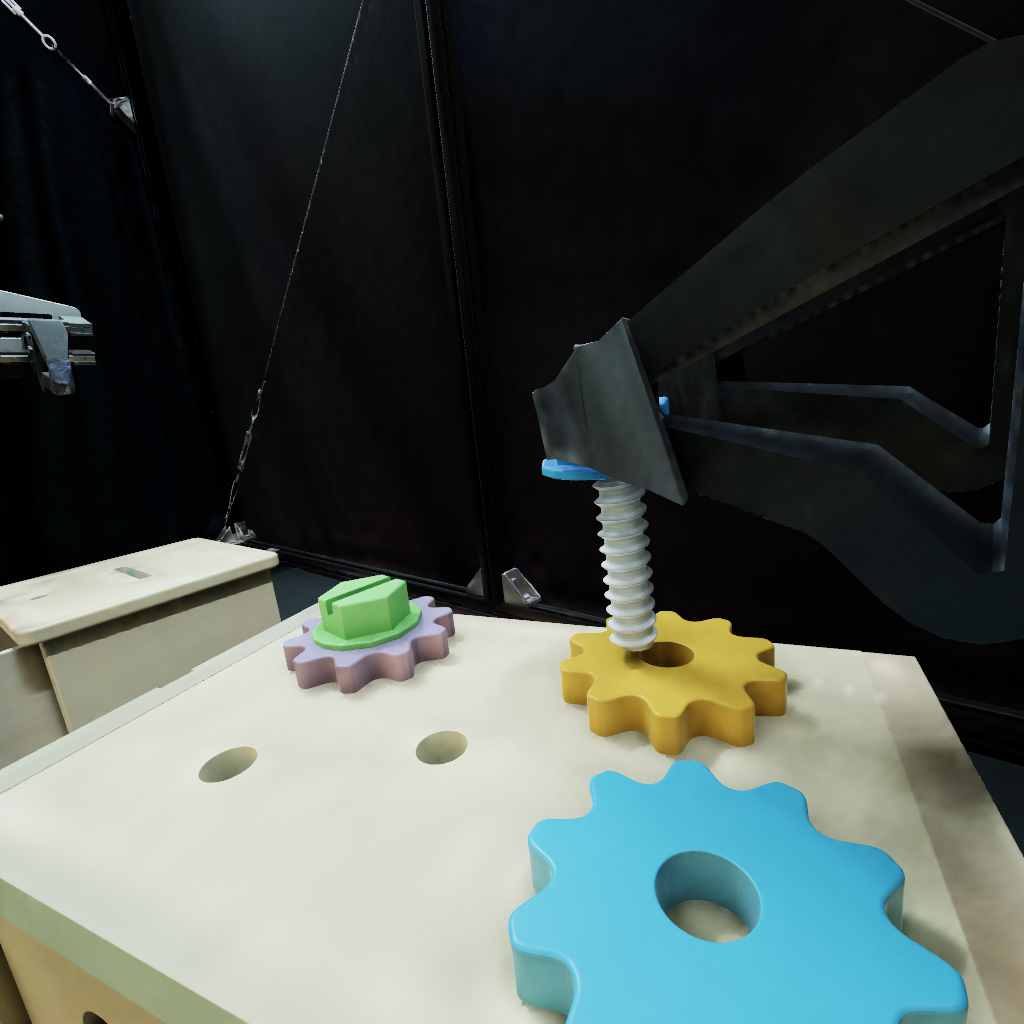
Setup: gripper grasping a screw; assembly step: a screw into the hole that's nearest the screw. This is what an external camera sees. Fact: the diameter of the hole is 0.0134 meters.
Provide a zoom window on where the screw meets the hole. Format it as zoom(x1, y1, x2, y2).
zoom(500, 430, 770, 700)
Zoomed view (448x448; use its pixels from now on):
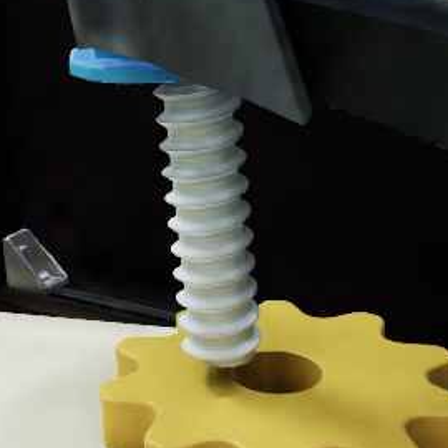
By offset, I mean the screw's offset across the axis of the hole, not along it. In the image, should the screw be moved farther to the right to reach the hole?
Yes
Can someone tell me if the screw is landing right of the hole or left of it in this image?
It's landing left of it.
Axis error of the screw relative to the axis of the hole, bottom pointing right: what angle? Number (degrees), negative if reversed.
1.9
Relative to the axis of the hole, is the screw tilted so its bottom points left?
no
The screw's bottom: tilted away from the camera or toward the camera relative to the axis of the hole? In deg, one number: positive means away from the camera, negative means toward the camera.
2.9
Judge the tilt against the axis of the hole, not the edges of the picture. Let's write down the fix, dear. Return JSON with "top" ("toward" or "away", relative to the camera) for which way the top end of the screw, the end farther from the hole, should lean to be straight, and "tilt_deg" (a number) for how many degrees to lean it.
{"top": "away", "tilt_deg": 2.9}
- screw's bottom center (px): (218, 352)
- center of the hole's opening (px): (275, 371)
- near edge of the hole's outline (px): (277, 393)
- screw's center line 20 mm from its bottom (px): (205, 230)
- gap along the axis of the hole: 3.7 mm
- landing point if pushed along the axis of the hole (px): (219, 374)
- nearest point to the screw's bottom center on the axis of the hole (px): (274, 348)
